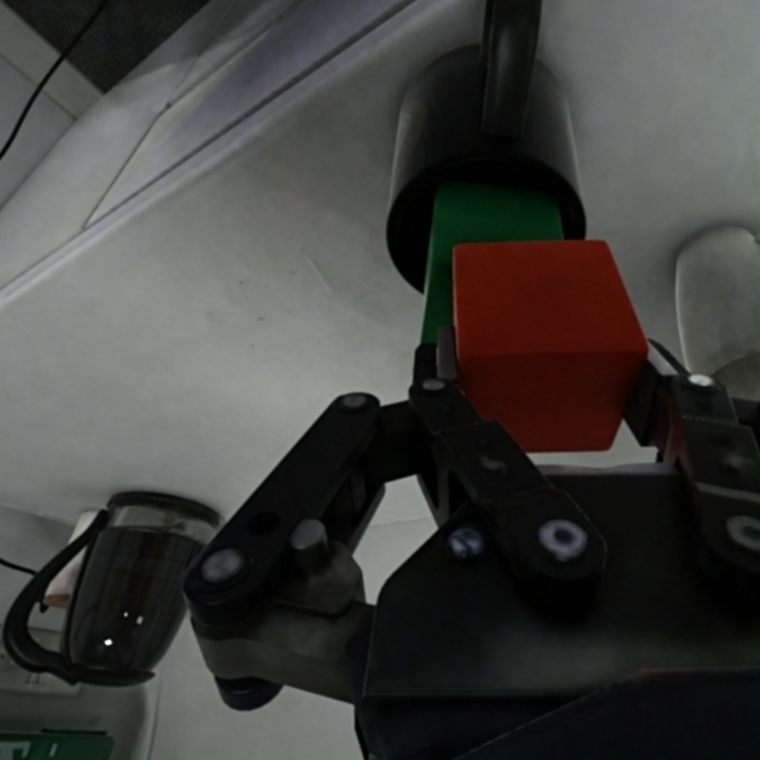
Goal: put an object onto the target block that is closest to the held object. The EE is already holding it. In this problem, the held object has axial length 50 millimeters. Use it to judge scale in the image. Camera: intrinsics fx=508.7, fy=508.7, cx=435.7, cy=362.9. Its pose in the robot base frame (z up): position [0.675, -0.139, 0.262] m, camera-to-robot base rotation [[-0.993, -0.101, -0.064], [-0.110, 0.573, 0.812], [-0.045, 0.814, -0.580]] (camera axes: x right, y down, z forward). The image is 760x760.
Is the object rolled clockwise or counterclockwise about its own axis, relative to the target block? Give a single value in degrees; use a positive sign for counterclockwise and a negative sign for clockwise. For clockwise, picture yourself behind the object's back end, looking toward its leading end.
9
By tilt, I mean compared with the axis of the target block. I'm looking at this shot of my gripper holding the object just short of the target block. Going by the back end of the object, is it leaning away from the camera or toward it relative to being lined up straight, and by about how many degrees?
Toward the camera, 6°
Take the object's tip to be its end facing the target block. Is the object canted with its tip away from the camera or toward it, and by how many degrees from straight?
Tip away from the camera, 6°
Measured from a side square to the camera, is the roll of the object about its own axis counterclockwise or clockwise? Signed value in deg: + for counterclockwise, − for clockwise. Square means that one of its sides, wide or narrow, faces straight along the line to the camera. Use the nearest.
-13
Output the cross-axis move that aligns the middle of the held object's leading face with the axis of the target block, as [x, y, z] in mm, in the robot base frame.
[9.3, 17.0, 0.0]
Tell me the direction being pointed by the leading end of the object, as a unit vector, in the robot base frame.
[0.04, 0.12, -0.99]
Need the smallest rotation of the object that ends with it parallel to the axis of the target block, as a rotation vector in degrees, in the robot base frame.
[-7, 2, 0]
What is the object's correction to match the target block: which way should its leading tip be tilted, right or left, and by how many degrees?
Right, 4 degrees
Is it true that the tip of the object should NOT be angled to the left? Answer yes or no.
yes
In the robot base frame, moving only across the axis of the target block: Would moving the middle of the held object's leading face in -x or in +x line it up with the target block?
+x
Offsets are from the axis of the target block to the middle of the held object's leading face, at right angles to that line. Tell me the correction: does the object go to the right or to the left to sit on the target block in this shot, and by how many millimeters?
To the left, 13.2 millimeters
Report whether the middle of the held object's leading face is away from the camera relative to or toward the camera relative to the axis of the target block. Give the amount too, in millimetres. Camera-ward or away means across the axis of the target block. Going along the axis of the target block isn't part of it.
Toward, 14.2 mm
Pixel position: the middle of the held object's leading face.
(523, 297)
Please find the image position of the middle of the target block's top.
(488, 316)
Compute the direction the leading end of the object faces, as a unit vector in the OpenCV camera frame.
[0.00, -0.74, 0.67]
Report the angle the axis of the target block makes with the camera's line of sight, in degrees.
49°
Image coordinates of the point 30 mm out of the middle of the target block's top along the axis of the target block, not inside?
(489, 381)
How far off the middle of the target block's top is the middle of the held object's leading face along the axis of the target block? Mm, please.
4.3 mm
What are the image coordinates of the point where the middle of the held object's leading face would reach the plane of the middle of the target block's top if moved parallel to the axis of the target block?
(522, 289)
